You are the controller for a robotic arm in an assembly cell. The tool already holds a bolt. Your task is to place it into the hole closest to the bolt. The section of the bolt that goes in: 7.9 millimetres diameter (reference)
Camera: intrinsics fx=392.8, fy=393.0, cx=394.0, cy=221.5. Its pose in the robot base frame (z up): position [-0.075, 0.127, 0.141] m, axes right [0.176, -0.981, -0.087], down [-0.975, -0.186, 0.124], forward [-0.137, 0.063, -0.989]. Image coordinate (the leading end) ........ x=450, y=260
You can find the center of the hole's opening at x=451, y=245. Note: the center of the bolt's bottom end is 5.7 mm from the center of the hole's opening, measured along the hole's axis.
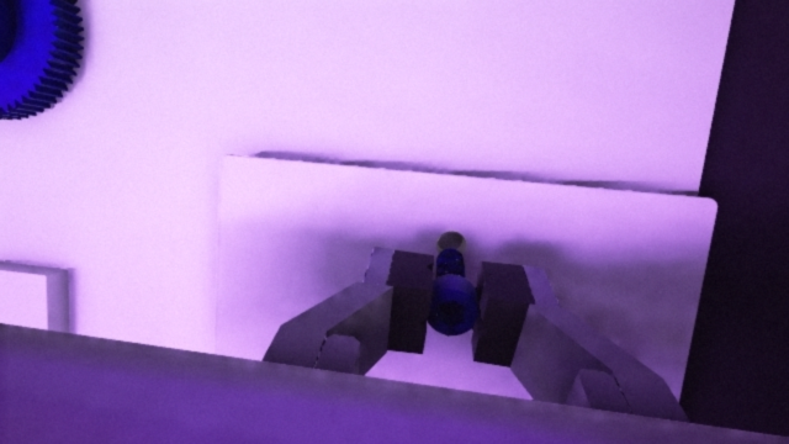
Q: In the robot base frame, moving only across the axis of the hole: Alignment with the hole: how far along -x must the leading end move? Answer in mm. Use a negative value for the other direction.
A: -3.4

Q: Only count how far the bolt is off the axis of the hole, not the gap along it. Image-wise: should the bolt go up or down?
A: Up

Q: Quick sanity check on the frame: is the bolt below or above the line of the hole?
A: Below

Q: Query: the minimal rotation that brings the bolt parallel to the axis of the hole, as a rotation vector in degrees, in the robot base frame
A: [0, 14, 0]

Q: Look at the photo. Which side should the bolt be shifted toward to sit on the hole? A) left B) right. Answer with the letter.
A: B

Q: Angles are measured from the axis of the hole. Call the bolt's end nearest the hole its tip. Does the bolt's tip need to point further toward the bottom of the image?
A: Yes

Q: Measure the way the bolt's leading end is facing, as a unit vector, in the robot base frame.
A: [0.24, 0.00, -0.97]

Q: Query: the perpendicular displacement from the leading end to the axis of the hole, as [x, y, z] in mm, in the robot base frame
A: [3.4, -0.1, 0.0]

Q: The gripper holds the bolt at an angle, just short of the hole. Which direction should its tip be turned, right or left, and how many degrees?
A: Left, 2 degrees
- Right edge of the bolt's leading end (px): x=463, y=260
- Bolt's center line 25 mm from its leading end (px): x=451, y=306
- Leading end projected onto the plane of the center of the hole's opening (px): x=449, y=256
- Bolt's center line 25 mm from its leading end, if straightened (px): x=455, y=283
